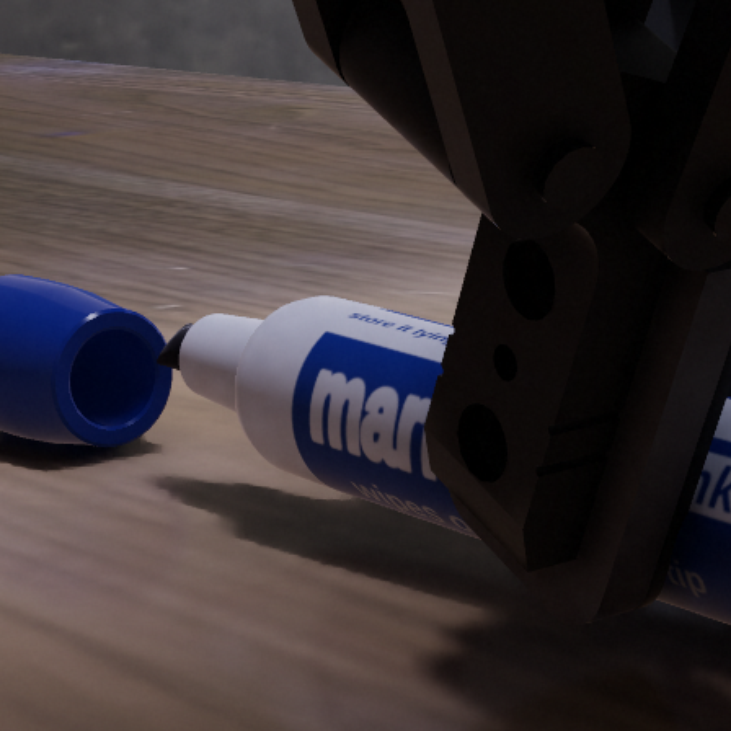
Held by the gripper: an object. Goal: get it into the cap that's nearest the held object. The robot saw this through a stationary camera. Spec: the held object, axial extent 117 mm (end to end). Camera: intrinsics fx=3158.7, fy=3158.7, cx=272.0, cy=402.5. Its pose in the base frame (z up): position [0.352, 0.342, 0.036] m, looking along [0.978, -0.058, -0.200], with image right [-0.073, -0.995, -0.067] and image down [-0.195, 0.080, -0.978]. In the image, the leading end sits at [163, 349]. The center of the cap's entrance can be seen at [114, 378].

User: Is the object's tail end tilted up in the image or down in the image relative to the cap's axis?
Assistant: Down
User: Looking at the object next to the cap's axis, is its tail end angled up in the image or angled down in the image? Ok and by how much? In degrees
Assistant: Down, 2.1°
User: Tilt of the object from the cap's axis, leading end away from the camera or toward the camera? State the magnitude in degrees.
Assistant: Toward, 2.1°
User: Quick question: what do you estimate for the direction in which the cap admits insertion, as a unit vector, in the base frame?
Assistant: [0.88, 0.48, 0.00]
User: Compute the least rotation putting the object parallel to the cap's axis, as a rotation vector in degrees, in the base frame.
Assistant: [-1, 2, -1]
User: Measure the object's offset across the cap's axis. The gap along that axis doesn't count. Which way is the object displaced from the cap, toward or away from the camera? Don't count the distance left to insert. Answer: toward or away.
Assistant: toward
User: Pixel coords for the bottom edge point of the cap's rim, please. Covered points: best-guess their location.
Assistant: [102, 426]
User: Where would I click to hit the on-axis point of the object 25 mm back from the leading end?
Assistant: [298, 390]
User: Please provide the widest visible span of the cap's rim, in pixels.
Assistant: 98 px
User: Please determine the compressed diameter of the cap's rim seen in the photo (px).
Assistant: 83 px
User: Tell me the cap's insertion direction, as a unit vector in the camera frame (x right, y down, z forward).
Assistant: [-0.54, -0.13, 0.83]
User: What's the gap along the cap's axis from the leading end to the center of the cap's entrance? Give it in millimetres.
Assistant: 11 mm
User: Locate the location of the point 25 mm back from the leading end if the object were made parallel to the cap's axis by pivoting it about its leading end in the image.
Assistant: [293, 379]
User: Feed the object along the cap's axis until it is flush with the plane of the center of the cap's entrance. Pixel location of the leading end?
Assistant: [109, 336]
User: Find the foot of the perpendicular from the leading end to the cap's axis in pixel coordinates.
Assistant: [168, 391]
